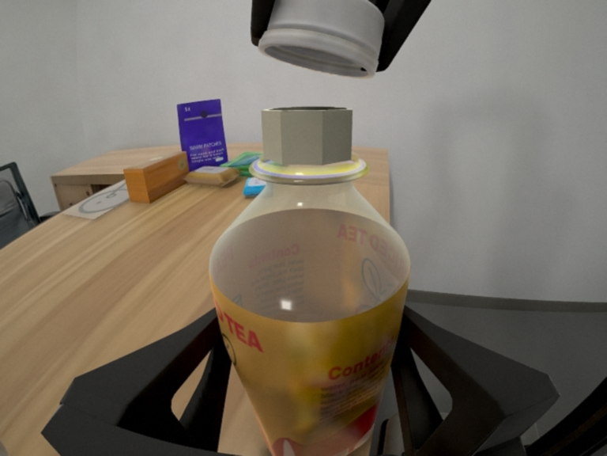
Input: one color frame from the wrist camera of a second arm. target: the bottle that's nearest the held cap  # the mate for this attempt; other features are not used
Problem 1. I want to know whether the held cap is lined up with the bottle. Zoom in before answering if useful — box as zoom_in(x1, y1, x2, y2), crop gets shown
zoom_in(210, 0, 410, 200)
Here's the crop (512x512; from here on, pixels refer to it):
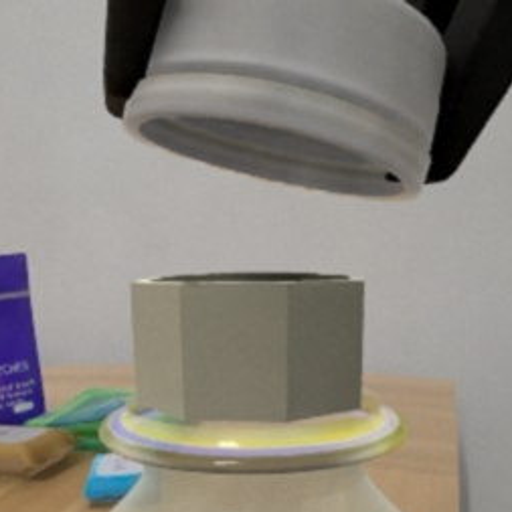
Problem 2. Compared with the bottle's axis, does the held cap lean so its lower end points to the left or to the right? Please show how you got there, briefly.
Lower end at [271, 158]
10 mm back along its center line: [294, 69]
If it were straight, that would be at [269, 64]
The difference has a component of 24.8 px to the right
At about 10.24 px/mm, that's 24.8 / 10.24 = 2.4 mm
Its back end leans asin(2.4 / 10) = 14° that way, so its lower end points to the left
Answer: Left
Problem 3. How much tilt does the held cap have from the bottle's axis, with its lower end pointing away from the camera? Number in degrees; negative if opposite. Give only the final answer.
-5
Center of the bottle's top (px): [251, 276]
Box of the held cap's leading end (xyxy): [120, 110, 420, 201]
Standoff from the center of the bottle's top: 12.2 mm
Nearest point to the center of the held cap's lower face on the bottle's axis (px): [249, 158]
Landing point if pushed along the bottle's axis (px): [272, 276]
